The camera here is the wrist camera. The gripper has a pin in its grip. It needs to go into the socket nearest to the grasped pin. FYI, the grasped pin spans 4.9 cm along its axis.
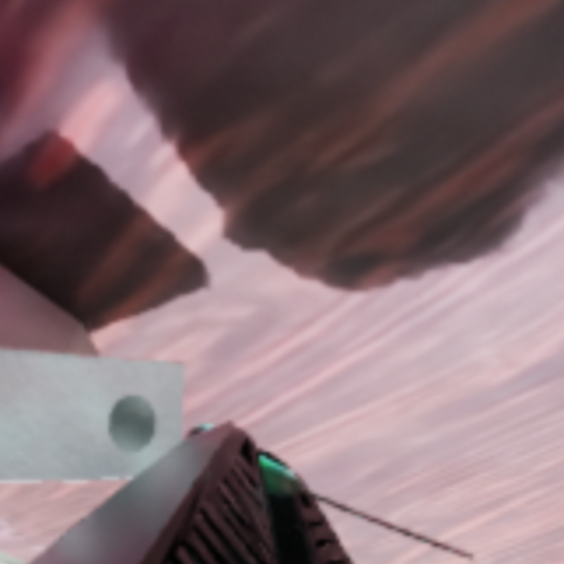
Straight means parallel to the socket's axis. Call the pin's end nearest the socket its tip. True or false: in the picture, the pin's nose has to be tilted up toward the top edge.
False
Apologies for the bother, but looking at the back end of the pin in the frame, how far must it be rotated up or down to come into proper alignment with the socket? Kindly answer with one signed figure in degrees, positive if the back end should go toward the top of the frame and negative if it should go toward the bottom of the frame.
+11°
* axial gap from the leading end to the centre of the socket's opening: 0.0099 m
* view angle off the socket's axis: 38 degrees
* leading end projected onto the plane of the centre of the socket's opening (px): [156, 440]
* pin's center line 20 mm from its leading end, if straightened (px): [305, 456]
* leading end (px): [200, 445]
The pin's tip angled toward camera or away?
away
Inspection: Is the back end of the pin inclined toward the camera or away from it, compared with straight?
The back end is inclined 6° toward the camera.
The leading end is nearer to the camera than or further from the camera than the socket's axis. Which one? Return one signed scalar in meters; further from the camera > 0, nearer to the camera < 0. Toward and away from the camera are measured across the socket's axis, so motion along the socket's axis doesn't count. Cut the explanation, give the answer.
0.0050
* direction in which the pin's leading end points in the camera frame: [-0.58, 0.03, 0.81]
